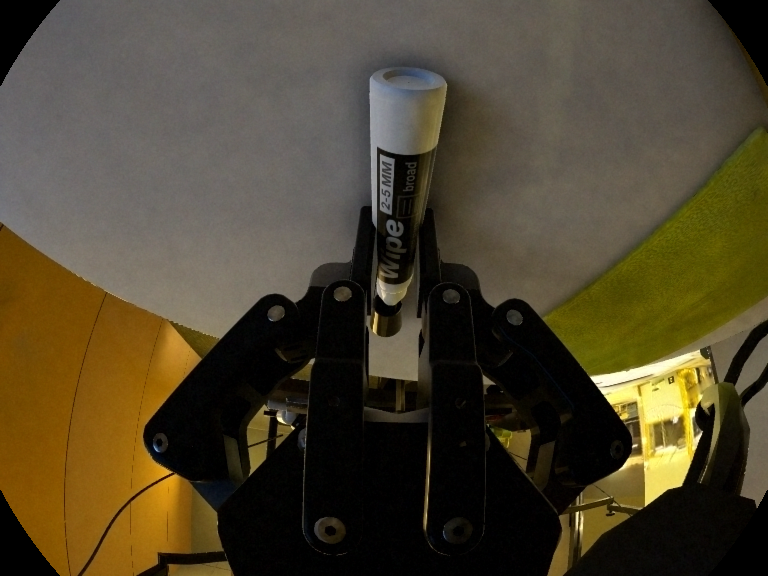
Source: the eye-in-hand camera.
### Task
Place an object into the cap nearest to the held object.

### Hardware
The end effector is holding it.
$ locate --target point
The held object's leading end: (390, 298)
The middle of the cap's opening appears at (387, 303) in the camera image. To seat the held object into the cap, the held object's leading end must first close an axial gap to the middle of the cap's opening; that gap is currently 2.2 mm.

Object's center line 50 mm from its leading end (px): (396, 235)
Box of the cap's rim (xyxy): [373, 291, 401, 316]
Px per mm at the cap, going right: 1.9
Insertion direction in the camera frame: [-0.03, 0.52, 0.86]
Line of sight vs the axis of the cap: 28°
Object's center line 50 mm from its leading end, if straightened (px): (397, 233)
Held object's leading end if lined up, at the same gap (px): (387, 301)
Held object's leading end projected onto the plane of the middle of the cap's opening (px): (390, 300)
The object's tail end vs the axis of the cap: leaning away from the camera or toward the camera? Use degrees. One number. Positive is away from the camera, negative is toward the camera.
-1
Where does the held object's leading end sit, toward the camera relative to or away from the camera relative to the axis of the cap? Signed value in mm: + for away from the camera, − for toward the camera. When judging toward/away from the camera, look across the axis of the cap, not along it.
1.9
